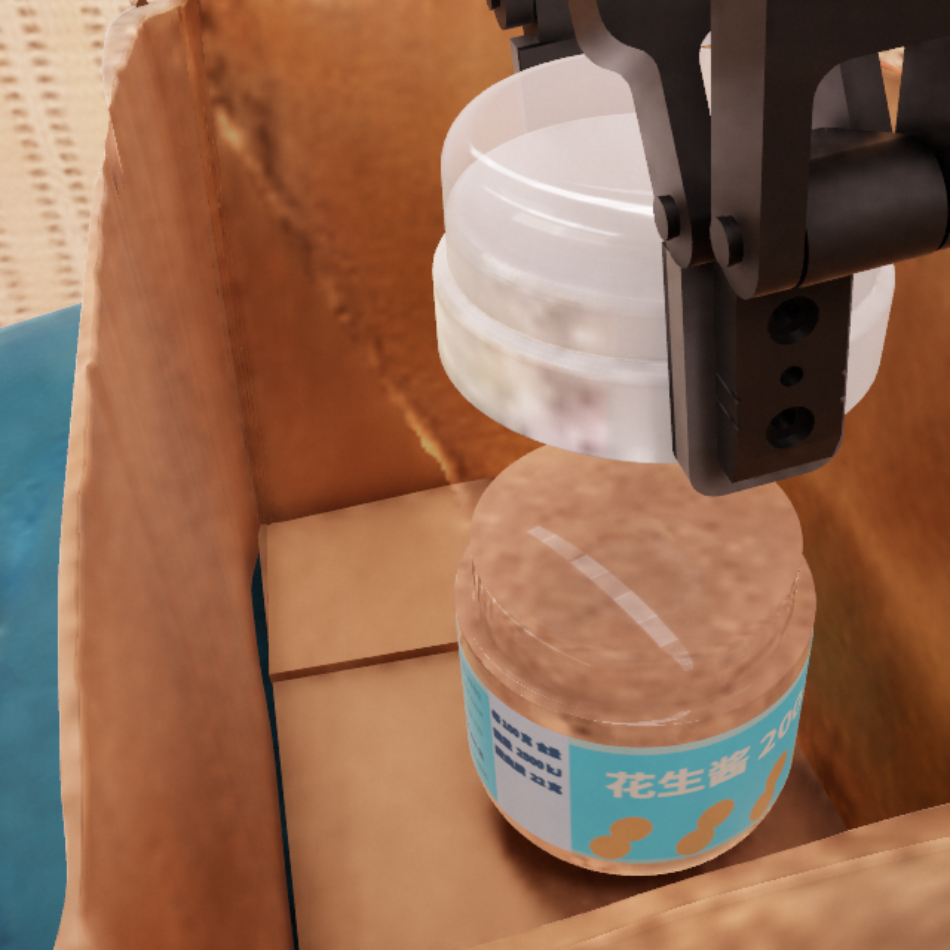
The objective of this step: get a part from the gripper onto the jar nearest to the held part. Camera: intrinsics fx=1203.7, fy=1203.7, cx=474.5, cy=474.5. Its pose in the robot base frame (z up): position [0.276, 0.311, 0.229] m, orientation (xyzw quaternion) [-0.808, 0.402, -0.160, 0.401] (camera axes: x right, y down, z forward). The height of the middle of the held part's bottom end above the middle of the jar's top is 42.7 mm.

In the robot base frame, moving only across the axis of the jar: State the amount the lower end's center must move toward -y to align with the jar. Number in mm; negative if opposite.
-2.1

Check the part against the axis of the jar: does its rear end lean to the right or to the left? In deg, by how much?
1.0 deg right

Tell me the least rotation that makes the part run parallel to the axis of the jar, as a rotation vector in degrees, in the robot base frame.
[0, -1, 0]

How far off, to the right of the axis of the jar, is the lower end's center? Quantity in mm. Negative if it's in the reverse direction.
2.6

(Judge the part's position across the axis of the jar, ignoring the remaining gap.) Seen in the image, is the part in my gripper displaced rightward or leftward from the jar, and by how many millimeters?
Rightward, 2.6 mm

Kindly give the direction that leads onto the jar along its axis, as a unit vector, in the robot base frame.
[0.00, 0.00, -1.00]

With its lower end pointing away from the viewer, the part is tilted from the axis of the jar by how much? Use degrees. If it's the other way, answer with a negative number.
-0.9

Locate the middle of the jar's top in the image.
[633, 528]

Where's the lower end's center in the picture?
[654, 331]

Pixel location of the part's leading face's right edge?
[878, 338]

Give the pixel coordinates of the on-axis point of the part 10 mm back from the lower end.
[657, 277]

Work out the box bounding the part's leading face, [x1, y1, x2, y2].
[438, 231, 880, 465]

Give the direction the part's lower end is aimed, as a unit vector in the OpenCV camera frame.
[0.04, 0.78, 0.62]

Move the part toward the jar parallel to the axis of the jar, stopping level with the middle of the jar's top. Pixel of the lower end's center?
[647, 527]
